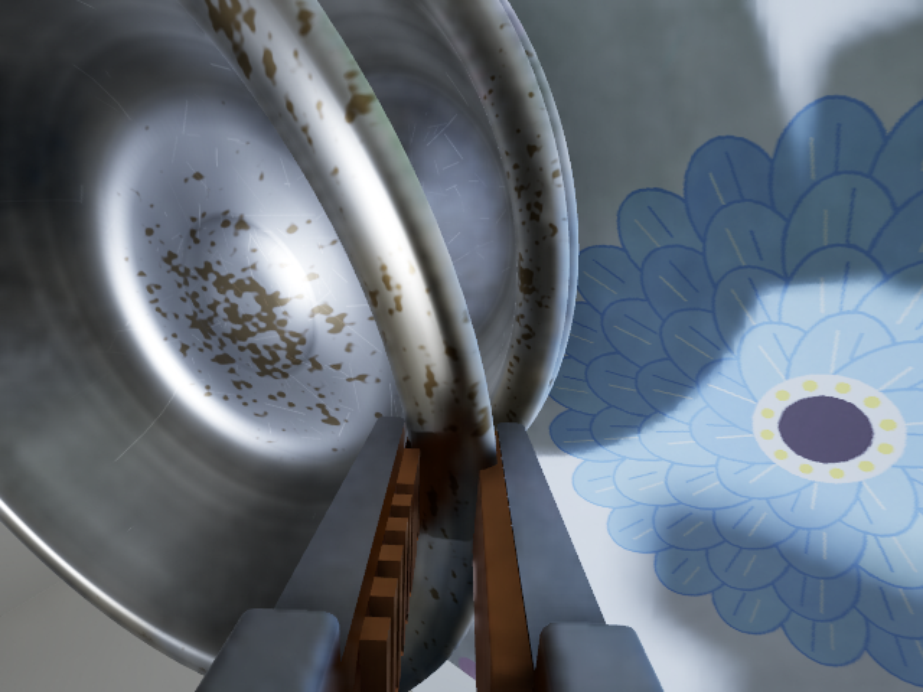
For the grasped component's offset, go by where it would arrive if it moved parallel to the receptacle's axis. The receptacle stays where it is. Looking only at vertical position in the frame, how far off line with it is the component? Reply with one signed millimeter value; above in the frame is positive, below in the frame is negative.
-11.7 mm

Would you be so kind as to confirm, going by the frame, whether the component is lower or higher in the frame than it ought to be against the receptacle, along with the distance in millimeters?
Lower, 11.7 mm

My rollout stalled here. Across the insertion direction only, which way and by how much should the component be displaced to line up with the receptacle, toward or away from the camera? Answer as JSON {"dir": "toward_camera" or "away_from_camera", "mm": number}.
{"dir": "away_from_camera", "mm": 1.9}

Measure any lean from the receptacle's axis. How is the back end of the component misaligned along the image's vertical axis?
Tilted down

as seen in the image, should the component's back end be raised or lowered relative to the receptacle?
it should be raised.

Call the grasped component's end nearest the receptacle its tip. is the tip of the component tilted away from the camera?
yes
